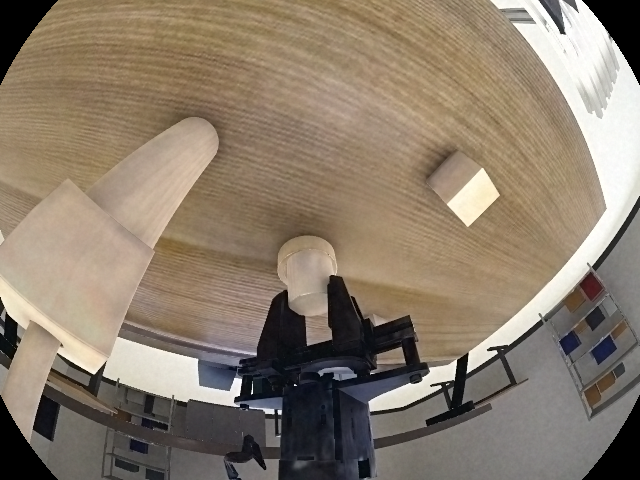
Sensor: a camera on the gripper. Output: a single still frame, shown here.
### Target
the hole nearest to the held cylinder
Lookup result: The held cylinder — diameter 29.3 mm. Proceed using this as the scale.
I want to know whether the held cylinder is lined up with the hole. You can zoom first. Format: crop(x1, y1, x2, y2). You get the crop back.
crop(250, 200, 370, 320)
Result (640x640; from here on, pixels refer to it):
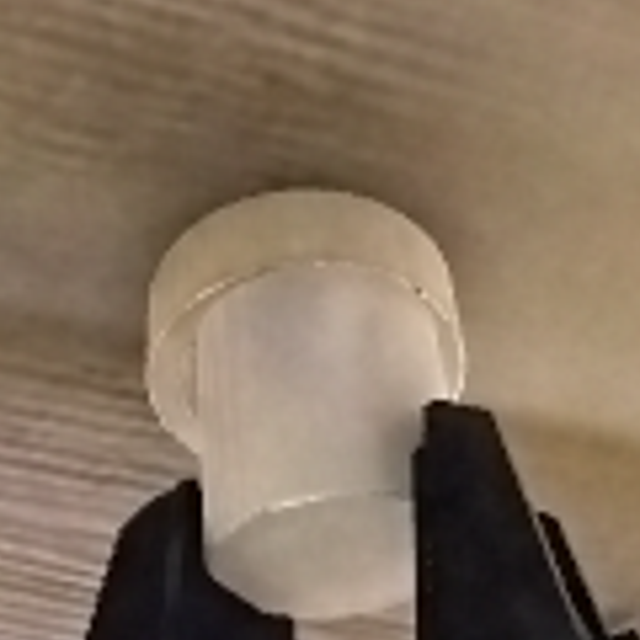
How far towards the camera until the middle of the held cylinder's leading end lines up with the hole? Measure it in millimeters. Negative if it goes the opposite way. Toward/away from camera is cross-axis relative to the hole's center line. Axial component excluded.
-11.1
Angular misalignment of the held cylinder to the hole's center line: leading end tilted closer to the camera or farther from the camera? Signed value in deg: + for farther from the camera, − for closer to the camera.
-8
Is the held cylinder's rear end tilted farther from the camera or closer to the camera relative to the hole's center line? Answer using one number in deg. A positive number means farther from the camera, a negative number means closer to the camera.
8
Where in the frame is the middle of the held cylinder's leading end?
(315, 340)
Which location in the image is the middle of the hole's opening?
(307, 383)
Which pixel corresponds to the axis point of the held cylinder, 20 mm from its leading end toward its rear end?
(331, 479)
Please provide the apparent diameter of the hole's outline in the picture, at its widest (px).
251
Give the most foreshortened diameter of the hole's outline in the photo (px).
170
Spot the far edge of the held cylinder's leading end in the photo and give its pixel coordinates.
(320, 406)
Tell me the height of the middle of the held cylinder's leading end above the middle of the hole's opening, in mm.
3.2
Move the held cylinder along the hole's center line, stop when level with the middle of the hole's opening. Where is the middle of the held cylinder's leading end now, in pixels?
(313, 322)
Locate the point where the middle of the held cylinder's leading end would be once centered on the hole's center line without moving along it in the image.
(308, 401)
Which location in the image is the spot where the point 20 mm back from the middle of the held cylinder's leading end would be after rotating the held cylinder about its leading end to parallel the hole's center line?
(327, 466)
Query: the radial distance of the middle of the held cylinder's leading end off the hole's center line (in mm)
11.2
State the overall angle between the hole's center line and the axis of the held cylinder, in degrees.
8
